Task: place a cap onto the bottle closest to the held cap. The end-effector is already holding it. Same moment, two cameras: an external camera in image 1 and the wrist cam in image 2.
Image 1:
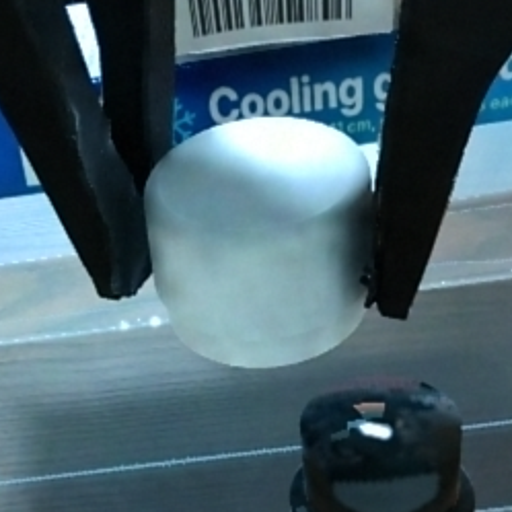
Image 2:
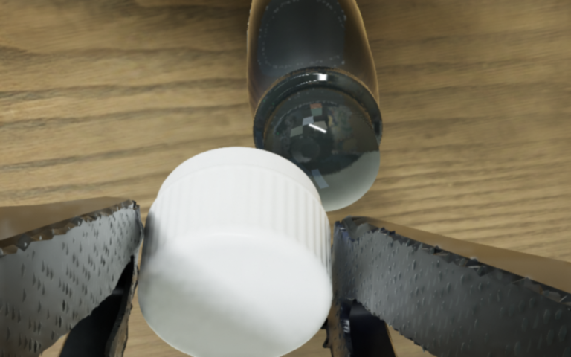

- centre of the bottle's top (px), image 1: [379, 421]
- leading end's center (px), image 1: [266, 298]
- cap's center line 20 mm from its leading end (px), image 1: [254, 180]
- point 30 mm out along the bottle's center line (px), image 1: [377, 249]
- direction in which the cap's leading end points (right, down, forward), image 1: [0.17, 0.69, 0.70]
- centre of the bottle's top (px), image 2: [321, 162]
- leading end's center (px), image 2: [239, 214]
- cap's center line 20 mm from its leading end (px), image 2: [235, 300]
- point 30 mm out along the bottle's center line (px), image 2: [331, 245]
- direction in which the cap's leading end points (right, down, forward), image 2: [-0.03, -0.60, 0.80]
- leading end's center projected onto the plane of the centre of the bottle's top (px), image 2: [245, 157]
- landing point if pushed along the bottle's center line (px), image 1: [277, 416]
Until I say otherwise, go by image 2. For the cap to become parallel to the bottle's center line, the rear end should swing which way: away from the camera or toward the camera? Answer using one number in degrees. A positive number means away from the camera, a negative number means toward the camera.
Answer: -8
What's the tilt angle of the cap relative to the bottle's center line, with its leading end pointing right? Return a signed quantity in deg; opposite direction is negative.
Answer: -1
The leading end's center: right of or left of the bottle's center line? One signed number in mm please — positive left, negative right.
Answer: 15.6
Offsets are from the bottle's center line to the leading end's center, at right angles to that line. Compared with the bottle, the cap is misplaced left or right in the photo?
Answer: Left
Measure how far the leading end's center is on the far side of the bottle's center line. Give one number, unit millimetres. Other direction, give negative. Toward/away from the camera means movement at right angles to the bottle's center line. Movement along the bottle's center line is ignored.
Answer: -1.3
